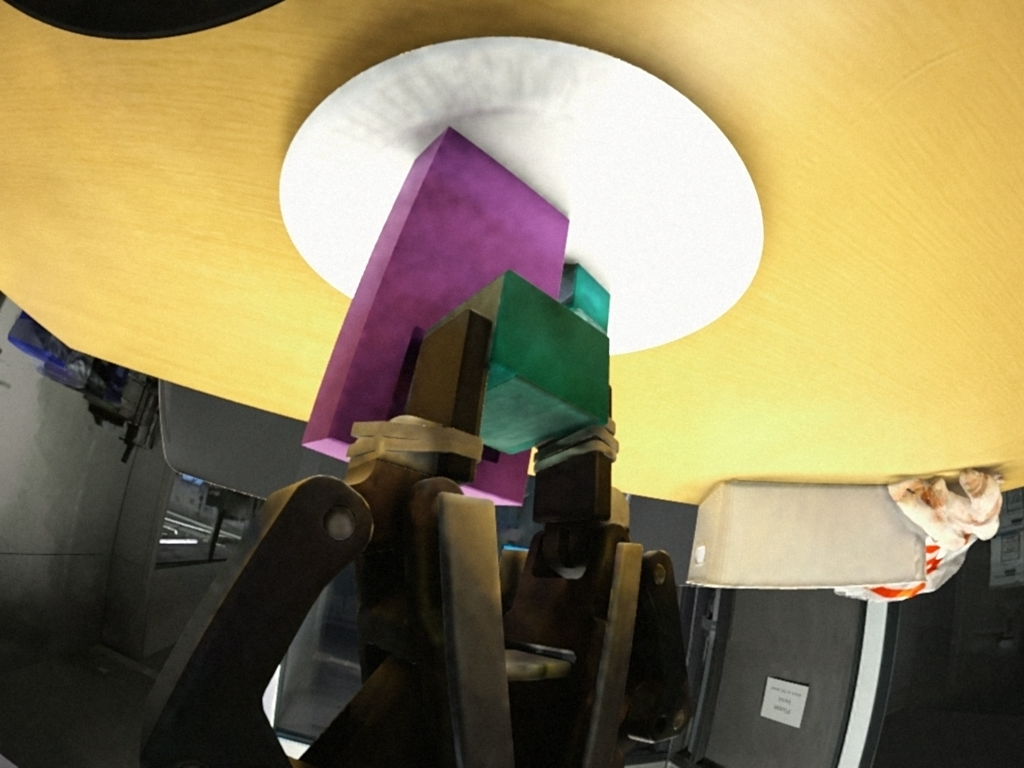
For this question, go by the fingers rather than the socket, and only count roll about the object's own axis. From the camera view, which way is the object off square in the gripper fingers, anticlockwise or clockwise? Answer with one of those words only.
clockwise
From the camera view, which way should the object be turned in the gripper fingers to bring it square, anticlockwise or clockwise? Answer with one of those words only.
anticlockwise
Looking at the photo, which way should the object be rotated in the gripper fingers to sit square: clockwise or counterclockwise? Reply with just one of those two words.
counterclockwise
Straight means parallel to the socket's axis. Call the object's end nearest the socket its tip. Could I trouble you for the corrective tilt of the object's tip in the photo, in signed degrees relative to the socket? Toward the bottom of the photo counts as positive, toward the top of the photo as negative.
-7.3°
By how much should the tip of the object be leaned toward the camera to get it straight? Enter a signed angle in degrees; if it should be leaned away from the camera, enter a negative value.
-1.8°
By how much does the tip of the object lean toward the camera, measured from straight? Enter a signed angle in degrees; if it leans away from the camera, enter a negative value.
1.8°
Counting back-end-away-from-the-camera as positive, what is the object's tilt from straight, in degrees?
1.8 degrees
